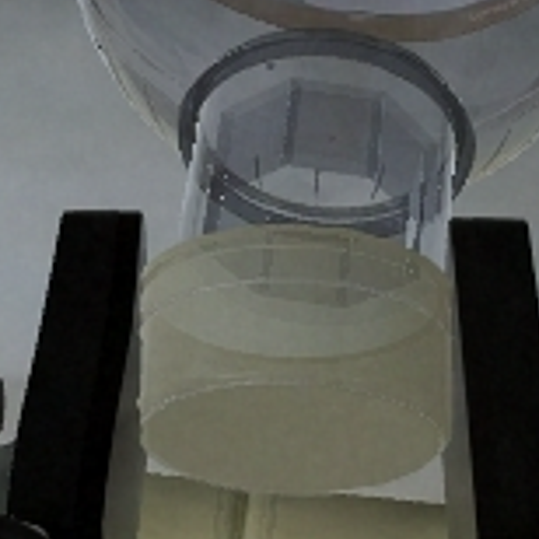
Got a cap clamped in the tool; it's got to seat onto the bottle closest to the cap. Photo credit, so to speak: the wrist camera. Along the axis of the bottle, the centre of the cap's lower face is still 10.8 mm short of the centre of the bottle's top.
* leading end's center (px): (294, 298)
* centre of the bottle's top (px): (314, 234)
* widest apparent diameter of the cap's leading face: 320 px
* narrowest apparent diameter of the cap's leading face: 139 px
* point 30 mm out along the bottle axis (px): (281, 518)
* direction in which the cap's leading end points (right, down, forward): [0.04, -0.87, 0.50]
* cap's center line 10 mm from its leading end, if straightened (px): (282, 394)
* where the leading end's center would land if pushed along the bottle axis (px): (305, 203)
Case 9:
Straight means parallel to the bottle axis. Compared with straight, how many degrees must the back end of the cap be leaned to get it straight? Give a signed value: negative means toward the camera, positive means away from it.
-12°
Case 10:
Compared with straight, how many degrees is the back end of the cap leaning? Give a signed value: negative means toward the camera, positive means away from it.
+12°
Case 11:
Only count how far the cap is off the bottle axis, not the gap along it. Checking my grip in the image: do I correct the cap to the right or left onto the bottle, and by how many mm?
Right, 1 mm
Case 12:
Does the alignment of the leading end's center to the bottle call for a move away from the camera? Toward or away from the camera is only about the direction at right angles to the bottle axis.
yes
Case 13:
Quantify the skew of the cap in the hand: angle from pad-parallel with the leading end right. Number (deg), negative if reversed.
0
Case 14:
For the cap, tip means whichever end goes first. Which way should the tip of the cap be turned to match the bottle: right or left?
Right
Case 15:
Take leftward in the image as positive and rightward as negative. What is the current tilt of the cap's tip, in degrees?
5°
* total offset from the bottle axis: 4 mm
